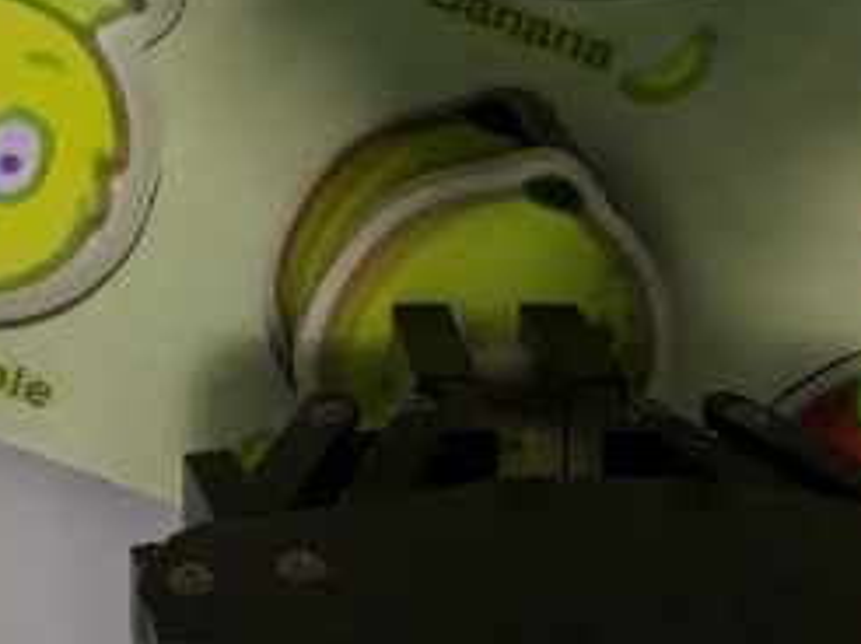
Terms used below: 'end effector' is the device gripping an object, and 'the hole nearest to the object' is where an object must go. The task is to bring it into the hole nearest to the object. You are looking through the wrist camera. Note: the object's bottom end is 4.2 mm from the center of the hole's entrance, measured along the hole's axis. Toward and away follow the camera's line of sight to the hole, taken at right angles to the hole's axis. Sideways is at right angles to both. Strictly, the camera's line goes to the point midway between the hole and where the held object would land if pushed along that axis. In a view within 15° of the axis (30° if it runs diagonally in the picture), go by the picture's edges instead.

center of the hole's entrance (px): (451, 291)
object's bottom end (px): (477, 343)
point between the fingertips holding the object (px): (482, 366)
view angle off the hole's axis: 25 degrees
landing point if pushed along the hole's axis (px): (470, 330)

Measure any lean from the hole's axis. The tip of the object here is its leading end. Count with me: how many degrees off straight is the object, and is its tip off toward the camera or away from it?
4 degrees, toward the camera.

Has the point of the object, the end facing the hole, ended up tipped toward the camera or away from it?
Toward the camera

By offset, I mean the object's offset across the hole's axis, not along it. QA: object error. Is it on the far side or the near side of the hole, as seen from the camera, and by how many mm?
Far side, 6 mm

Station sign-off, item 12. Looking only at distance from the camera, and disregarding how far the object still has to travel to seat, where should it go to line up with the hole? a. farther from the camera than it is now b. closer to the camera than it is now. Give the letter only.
b
